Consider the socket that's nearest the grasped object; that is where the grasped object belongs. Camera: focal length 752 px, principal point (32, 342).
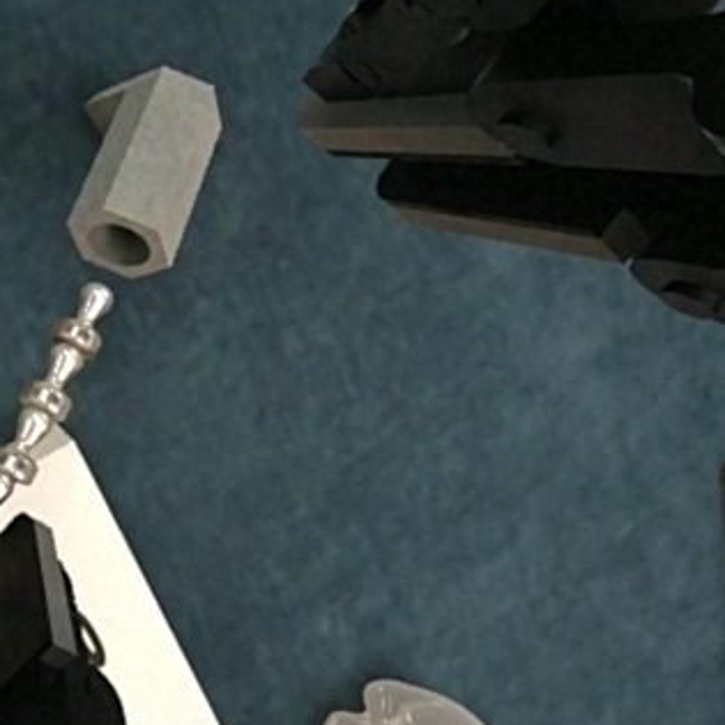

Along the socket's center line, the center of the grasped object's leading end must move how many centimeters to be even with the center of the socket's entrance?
0.93 cm
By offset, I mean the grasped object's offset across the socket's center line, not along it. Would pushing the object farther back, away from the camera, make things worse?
Yes
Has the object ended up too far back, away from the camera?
Yes
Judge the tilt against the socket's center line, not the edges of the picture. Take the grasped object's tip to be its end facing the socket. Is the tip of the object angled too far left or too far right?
Too far right
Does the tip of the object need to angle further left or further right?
Further left
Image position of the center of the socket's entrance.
(118, 245)
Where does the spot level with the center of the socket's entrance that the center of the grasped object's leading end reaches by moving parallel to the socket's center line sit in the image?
(113, 257)
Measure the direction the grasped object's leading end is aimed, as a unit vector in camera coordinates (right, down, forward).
[0.44, -0.84, 0.30]
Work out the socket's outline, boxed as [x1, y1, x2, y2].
[86, 223, 150, 266]
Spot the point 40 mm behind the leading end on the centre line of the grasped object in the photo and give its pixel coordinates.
(23, 441)
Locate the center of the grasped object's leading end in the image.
(100, 288)
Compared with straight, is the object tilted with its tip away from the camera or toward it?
It's tilted with its tip toward the camera.
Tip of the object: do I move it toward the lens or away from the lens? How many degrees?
Away from the lens, 7°
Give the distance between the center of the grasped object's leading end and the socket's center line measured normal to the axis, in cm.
0.53 cm
